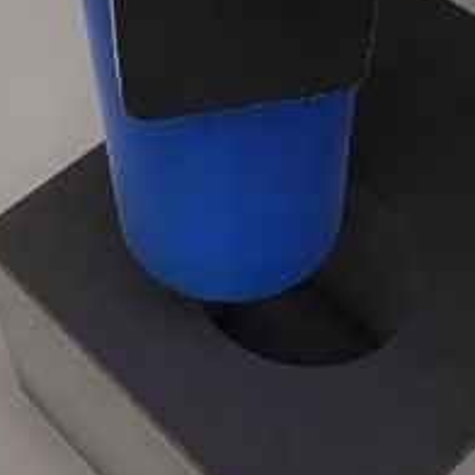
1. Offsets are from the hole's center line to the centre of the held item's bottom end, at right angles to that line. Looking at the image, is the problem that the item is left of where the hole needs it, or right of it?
It's left of it.
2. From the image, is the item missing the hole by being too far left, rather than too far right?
Yes
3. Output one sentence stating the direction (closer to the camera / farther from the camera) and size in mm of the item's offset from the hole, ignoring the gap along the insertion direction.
The item is 6 mm farther from the camera.
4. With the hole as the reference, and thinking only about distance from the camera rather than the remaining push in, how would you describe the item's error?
Further from the camera than the target
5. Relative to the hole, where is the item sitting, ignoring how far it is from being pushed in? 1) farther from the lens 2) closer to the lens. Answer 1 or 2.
1
